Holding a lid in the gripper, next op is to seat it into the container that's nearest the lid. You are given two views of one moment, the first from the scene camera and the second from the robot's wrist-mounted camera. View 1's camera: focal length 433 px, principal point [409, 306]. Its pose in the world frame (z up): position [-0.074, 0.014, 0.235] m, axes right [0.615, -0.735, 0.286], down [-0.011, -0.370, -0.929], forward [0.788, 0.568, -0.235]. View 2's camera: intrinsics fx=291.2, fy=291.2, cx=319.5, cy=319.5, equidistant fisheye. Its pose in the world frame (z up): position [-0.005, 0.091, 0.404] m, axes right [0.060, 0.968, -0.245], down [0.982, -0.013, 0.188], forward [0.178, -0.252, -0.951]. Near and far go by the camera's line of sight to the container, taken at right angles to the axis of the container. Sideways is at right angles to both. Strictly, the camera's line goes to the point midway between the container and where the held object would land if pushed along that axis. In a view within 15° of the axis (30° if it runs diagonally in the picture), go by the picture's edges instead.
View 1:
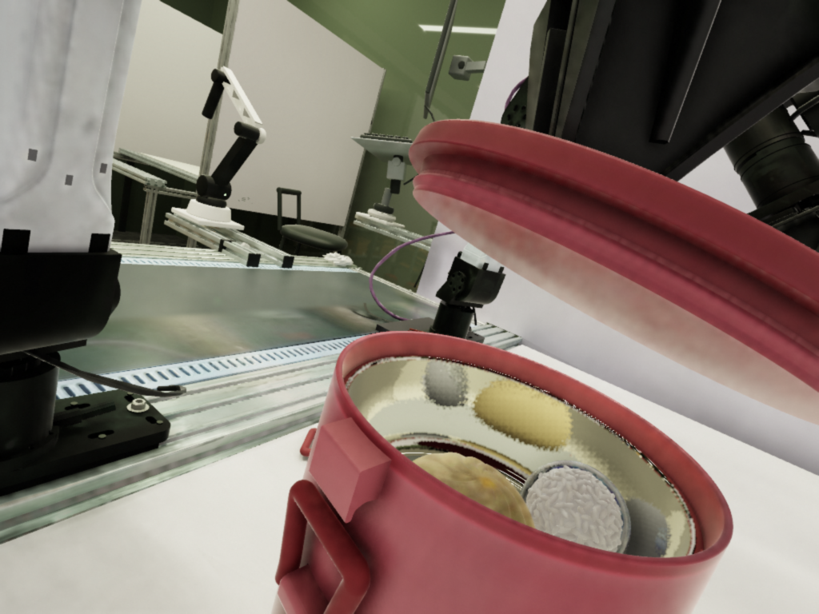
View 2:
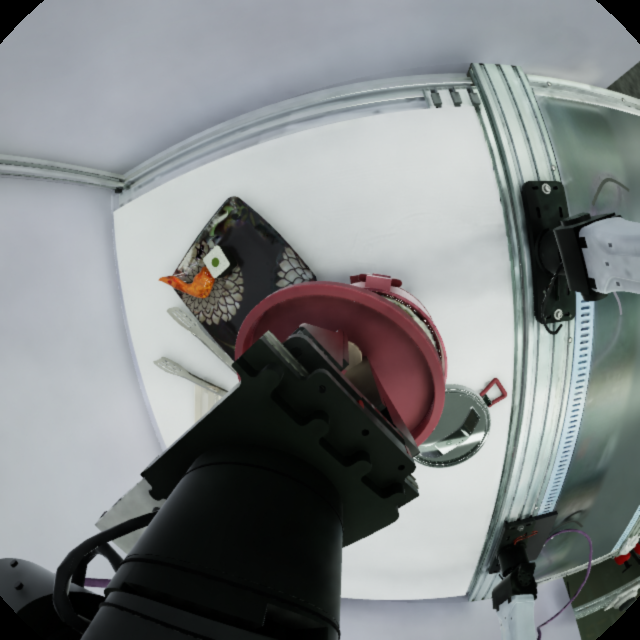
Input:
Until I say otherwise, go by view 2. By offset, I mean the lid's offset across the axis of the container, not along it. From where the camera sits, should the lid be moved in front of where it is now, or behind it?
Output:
behind
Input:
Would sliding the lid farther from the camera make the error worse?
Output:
No
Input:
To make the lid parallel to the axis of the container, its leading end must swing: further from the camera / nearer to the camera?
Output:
Further
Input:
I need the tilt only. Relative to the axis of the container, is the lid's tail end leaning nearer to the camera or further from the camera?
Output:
Further
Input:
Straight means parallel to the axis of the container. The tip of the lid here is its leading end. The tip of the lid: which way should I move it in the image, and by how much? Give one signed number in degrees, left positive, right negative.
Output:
2°
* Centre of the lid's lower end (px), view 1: [590, 300]
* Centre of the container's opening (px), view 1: [518, 405]
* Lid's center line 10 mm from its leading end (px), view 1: [607, 273]
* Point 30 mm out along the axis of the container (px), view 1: [546, 335]
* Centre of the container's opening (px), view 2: [363, 372]
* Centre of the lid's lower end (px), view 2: [336, 379]
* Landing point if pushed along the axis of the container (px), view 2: [347, 357]
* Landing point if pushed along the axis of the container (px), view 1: [536, 431]
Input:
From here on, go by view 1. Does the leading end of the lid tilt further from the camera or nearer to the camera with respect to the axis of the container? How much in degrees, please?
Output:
11° nearer
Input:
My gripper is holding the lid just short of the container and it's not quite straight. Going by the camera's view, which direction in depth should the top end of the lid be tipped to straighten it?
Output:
Toward the camera
